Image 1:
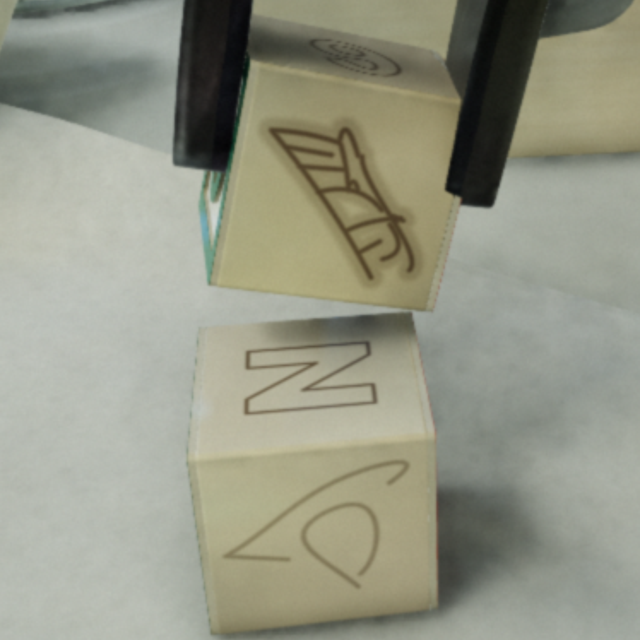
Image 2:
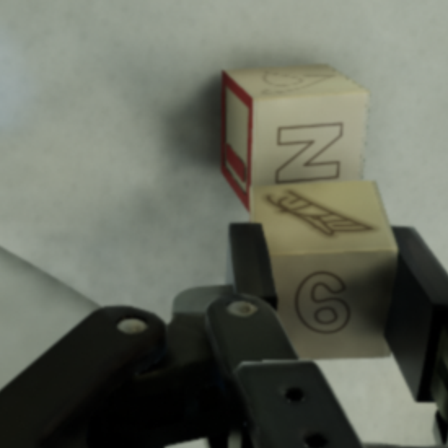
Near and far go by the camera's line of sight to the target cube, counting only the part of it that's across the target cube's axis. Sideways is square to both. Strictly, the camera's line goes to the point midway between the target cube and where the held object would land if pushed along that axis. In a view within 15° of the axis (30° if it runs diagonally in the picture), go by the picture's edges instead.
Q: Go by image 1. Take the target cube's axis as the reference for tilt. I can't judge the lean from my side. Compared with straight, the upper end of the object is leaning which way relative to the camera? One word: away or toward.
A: away
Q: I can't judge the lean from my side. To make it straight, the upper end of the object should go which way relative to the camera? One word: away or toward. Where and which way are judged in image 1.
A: toward
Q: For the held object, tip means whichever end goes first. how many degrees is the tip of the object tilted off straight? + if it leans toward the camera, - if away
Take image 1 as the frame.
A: +6°
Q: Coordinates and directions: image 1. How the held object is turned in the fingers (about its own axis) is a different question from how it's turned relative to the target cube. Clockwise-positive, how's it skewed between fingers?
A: -7°
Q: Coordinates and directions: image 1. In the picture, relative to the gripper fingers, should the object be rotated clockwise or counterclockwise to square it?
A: It should be rotated clockwise.
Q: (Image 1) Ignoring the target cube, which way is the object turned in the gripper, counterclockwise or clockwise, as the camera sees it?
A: It's turned counterclockwise in the gripper.
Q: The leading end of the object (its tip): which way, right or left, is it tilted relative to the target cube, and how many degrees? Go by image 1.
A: Left, 15°
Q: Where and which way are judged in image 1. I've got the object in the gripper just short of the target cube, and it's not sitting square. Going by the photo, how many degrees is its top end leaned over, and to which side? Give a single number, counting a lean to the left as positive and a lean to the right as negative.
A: -15°
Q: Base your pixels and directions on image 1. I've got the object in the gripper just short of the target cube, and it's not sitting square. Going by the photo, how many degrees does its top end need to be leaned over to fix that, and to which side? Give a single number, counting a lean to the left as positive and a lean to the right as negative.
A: 15°
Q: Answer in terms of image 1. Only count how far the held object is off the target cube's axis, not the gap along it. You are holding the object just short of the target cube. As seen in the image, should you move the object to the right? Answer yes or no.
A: No
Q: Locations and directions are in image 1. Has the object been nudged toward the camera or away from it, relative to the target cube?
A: Away from it
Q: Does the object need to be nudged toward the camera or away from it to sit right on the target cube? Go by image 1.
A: Toward it
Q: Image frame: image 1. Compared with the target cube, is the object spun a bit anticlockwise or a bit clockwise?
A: anticlockwise
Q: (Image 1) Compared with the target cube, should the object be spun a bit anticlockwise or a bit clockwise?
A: clockwise
